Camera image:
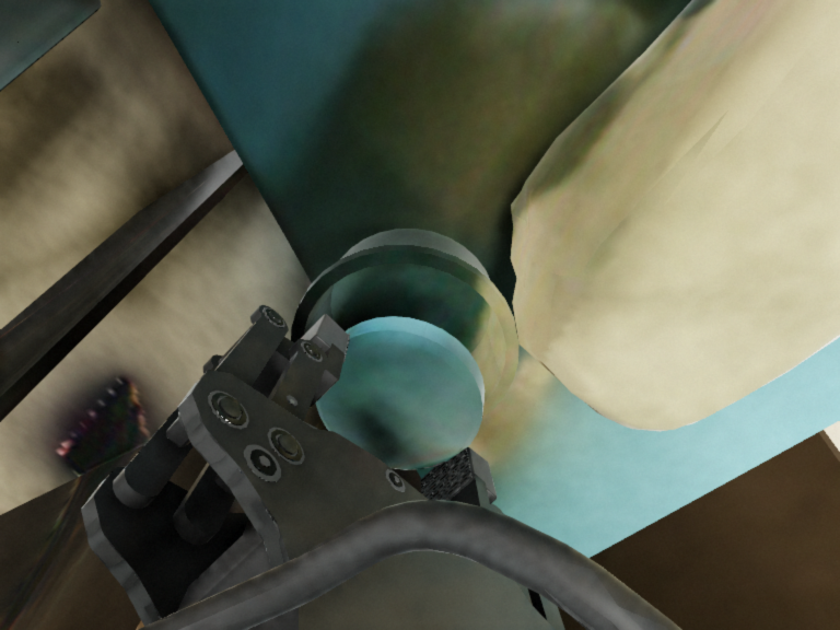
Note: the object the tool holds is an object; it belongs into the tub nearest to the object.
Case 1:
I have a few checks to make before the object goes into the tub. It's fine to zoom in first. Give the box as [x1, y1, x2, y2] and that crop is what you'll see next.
[210, 140, 570, 500]
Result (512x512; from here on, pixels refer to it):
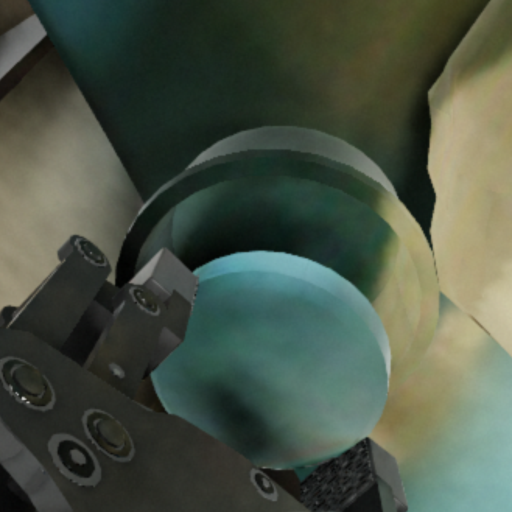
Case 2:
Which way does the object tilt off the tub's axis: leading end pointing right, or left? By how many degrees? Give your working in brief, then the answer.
Leading end at [275, 347]
10 mm back along its center line: [265, 379]
If it were straight, that would be at [270, 381]
The difference has a component of 5.8 px left
At about 5.57 px/mm, that's 5.8 / 5.57 = 1.0 mm
Its back end leans asin(1.0 / 10) = 6° that way, so its leading end points right
=> 6° right
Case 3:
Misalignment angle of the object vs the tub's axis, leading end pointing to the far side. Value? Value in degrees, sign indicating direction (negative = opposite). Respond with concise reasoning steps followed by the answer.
If it were straight, the object would be seen about 37° from end-on
It's seen about 37° from end-on
Its back end leans 37 - 37 = 0°
=> 0
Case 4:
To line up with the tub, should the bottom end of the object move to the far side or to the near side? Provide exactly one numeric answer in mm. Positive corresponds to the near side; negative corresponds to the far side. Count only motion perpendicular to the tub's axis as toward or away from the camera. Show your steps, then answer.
Leading end at [275, 347], tub at [275, 304]
Gap along the axis ≈ 28.5 mm
Pushed straight in, it lands at [285, 268]
Its miss has a component of 37.6 px to the near side
Scale that way ≈ 3.82 px/mm
Offset = 37.6 / 3.82 = 9.8 mm
=> -9.8
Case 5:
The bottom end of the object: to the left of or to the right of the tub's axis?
right
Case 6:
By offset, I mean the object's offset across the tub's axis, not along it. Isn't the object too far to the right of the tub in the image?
Yes
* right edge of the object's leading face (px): [387, 369]
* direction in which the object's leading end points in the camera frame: [0.16, -0.48, 0.86]
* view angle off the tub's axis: 35°
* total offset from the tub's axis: 9.9 mm
